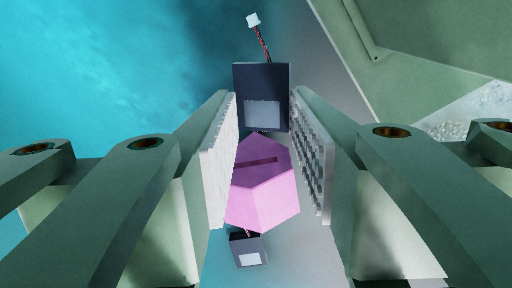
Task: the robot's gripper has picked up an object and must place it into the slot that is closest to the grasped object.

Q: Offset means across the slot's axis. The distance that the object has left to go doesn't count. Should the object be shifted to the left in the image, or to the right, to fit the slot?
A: It should be shifted to the left.
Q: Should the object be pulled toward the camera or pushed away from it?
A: pushed
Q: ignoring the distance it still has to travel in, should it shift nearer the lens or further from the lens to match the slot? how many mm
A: further from the lens, 3.0 mm
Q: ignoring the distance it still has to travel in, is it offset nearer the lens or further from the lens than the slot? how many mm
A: nearer the lens, 3.0 mm
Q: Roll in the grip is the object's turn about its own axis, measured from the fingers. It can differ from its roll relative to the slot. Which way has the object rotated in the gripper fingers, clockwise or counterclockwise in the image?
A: Clockwise
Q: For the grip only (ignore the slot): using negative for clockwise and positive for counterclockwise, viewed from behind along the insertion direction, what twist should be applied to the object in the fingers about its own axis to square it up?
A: 15°
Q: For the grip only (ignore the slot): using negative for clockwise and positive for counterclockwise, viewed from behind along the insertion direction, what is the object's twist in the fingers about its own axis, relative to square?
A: -15°
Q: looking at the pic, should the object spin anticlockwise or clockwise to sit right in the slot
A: anticlockwise
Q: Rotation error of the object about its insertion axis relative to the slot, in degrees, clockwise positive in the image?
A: +14
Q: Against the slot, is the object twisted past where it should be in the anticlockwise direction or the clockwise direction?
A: clockwise
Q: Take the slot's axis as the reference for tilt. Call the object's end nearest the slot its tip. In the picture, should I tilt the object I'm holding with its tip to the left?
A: No
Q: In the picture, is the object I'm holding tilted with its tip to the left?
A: Yes
